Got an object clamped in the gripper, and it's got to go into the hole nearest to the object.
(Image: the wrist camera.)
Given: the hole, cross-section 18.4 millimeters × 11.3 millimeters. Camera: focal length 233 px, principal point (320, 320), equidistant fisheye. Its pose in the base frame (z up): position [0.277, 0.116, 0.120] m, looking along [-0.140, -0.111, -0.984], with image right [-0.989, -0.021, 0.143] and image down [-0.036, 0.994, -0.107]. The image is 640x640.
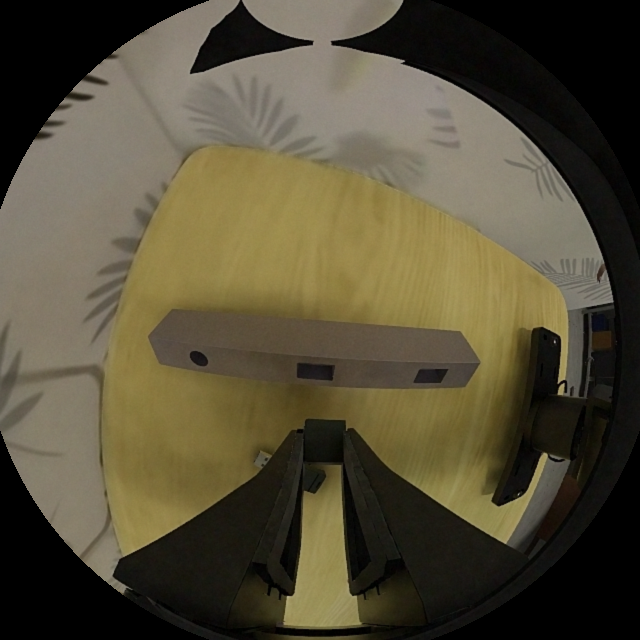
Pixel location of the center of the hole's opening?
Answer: (315, 371)

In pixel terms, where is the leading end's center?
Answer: (323, 422)

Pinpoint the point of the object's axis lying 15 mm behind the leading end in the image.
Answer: (323, 457)

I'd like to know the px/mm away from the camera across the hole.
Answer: 1.4

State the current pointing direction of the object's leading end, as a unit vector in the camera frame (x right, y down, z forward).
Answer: [0.01, -0.74, 0.68]

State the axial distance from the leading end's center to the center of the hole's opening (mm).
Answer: 29 mm

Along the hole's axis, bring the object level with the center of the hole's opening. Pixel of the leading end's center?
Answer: (324, 372)

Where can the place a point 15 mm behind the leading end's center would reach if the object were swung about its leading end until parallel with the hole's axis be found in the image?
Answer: (322, 455)

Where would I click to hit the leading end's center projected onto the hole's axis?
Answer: (312, 421)

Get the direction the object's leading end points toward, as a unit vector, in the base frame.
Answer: [-0.08, -0.81, -0.59]

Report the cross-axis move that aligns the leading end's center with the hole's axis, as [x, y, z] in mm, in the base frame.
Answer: [4.6, -0.1, -0.7]

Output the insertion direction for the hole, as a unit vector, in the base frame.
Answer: [-0.12, -0.64, -0.76]

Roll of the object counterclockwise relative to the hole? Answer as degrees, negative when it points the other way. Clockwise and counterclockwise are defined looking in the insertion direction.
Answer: -5

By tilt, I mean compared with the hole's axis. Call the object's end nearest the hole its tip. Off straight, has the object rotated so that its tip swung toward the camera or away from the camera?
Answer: Toward the camera

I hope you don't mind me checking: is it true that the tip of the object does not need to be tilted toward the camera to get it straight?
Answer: Yes

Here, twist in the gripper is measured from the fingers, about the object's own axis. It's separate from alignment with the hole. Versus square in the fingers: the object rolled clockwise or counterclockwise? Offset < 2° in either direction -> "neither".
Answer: clockwise

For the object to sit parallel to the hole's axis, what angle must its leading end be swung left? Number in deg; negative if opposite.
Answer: -1

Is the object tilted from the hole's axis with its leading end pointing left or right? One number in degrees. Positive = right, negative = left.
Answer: -1

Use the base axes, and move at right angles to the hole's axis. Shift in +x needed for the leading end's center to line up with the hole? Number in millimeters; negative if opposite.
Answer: 5

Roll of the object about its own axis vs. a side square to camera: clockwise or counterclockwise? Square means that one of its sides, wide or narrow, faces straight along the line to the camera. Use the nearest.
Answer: clockwise

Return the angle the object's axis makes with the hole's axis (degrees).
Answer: 14°
